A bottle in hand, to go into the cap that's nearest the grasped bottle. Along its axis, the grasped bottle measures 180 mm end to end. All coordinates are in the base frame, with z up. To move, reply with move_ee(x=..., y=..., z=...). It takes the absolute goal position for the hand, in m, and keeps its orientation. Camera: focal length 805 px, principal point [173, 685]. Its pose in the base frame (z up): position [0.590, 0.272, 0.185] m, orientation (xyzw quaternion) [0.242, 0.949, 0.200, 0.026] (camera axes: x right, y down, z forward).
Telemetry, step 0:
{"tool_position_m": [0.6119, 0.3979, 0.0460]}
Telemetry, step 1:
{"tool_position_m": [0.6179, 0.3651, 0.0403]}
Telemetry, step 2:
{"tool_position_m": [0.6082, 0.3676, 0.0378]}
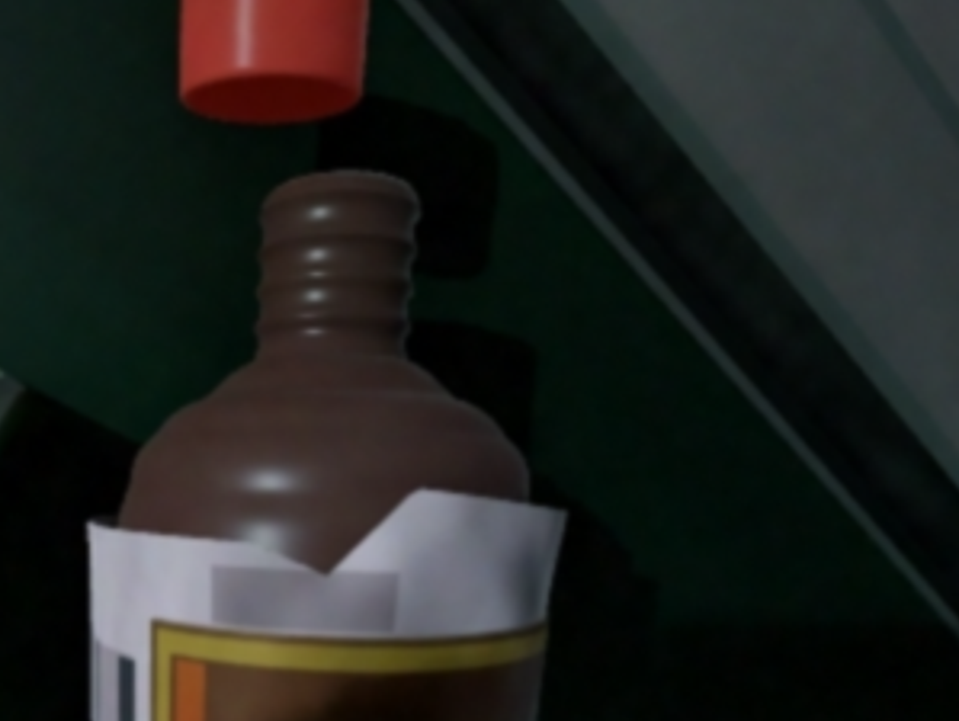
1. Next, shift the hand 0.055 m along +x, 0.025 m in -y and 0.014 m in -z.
move_ee(x=0.6632, y=0.3426, z=0.0238)
